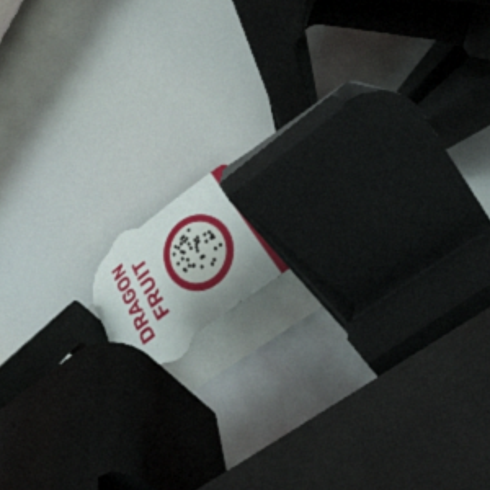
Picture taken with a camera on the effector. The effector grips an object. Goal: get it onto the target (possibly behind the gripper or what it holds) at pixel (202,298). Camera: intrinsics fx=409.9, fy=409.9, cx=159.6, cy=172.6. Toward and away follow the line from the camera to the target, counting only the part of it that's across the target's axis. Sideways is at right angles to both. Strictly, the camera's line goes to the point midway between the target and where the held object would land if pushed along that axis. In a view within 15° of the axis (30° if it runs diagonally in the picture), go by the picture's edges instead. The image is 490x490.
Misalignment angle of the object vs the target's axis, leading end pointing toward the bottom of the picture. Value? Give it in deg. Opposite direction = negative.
12.7

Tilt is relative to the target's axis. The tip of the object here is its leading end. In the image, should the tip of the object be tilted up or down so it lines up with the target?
up

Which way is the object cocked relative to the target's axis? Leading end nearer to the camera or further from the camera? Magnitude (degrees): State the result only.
0.9 degrees nearer

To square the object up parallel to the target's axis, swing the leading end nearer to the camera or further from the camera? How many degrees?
0.9 degrees further
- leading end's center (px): (177, 270)
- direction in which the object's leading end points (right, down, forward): [0.50, 0.31, 0.81]
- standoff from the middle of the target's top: 20.2 mm
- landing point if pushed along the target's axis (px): (199, 264)
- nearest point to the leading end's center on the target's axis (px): (179, 308)
